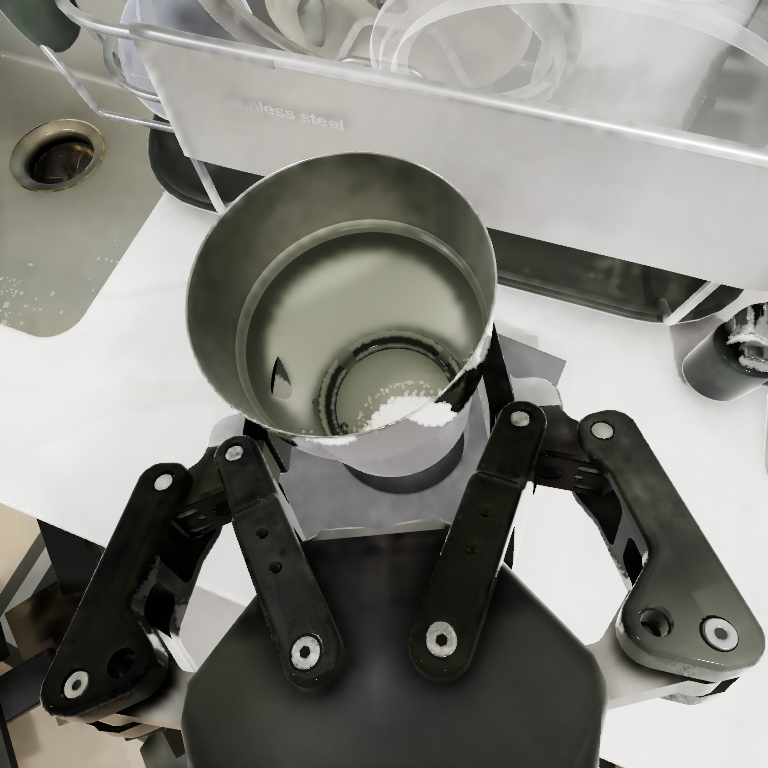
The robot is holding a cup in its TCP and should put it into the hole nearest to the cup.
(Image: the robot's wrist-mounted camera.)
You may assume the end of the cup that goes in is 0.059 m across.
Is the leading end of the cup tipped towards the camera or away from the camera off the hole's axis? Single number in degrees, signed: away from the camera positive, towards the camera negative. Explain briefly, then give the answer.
If it were straight, the cup would be seen about 20° from end-on
It's seen about 17° from end-on
Its top leans 20 - 17 = 3° towards the camera, so its leading end points away from the camera
Answer: 3
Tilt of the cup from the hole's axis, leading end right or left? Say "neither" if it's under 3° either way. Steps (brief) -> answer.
Leading end at x=394, y=404
50 mm back along its center line: x=371, y=358
If it were straight, that would be at x=393, y=347
The difference has a component of 21.3 px left
At about 3.35 px/mm, that's 21.3 / 3.35 = 6.4 mm
Its top leans asin(6.4 / 50) = 7° that way, so its leading end points right
Answer: right
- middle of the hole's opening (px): x=400, y=425
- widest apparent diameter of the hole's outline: 136 px
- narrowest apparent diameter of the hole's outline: 130 px
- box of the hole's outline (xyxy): [332, 363, 468, 494]
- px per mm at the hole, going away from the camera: 2.2
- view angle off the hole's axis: 18°
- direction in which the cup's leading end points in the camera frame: [0.15, 0.30, 0.94]
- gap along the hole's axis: 29.8 mm
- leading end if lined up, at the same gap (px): x=400, y=402
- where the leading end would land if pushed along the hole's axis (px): x=394, y=427
